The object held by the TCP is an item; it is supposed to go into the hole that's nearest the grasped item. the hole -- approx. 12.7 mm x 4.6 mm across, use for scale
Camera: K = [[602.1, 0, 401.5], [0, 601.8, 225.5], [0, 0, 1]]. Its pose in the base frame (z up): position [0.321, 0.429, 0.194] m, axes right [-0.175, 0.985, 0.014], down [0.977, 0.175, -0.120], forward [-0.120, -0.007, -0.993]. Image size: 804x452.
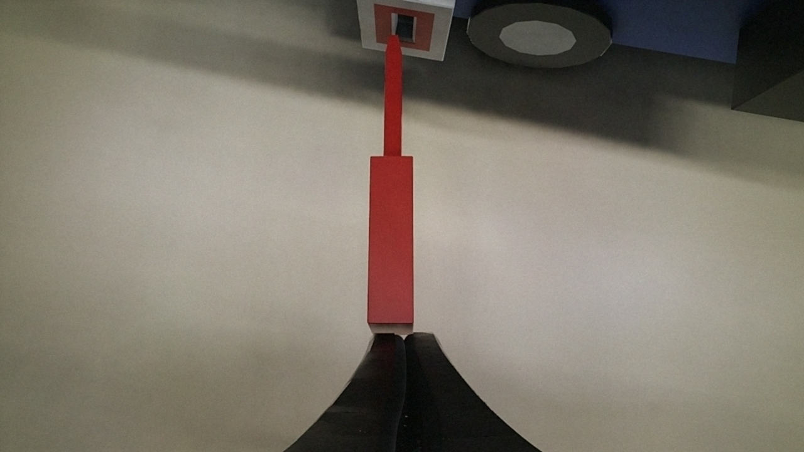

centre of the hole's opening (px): (403, 28)
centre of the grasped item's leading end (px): (394, 41)
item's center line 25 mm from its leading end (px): (393, 132)
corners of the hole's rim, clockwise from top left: (393, 14), (414, 17), (412, 41), (393, 38)
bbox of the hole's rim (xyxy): [393, 14, 414, 41]
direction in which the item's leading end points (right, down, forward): [0.00, -0.96, 0.30]
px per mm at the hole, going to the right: 4.1
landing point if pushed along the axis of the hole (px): (395, 33)
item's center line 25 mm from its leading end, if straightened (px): (376, 138)

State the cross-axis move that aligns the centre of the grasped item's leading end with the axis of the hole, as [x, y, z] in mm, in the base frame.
[0.0, 2.0, 3.7]

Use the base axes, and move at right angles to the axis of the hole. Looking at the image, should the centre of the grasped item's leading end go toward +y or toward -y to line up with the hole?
+y

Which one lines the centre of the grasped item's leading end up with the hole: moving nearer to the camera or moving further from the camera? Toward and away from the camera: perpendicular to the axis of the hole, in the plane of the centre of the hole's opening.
nearer

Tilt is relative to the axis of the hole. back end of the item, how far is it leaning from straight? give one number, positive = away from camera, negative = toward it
-12°

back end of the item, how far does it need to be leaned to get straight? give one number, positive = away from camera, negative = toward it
+12°

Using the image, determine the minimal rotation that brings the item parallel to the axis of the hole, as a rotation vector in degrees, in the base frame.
[0, 11, -10]

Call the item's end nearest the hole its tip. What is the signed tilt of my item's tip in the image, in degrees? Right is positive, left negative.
-9°

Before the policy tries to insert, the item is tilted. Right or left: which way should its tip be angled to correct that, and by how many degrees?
Right, 9 degrees

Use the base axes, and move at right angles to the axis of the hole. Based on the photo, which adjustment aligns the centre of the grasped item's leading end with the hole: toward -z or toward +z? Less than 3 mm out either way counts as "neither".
+z
